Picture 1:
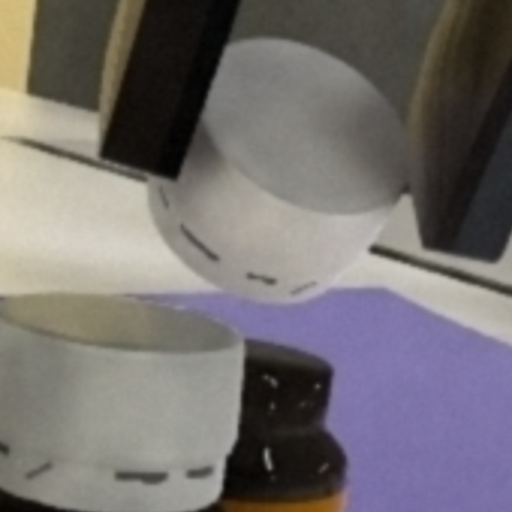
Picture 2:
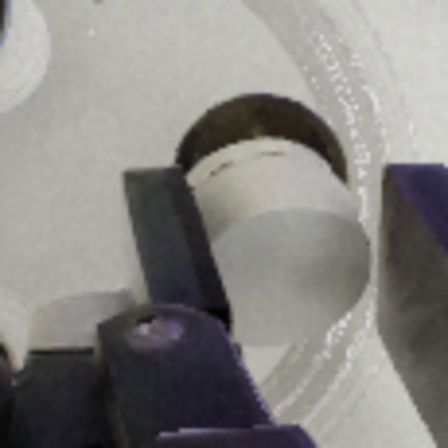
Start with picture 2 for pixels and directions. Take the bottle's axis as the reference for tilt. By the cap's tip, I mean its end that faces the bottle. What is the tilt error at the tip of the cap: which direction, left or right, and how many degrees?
Left, 12°
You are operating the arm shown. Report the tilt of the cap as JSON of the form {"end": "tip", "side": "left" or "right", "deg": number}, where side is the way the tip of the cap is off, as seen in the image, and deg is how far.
{"end": "tip", "side": "left", "deg": 12}
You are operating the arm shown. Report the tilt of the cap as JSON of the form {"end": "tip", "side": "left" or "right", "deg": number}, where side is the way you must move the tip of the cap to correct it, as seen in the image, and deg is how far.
{"end": "tip", "side": "right", "deg": 12}
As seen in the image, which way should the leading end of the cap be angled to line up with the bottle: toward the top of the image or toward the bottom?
bottom
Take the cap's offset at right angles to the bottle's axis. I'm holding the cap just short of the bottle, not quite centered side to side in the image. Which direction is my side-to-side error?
Leftward.
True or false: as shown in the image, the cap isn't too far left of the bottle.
False
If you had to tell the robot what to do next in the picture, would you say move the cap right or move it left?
I'd say move it right.
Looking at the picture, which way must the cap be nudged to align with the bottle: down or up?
Up
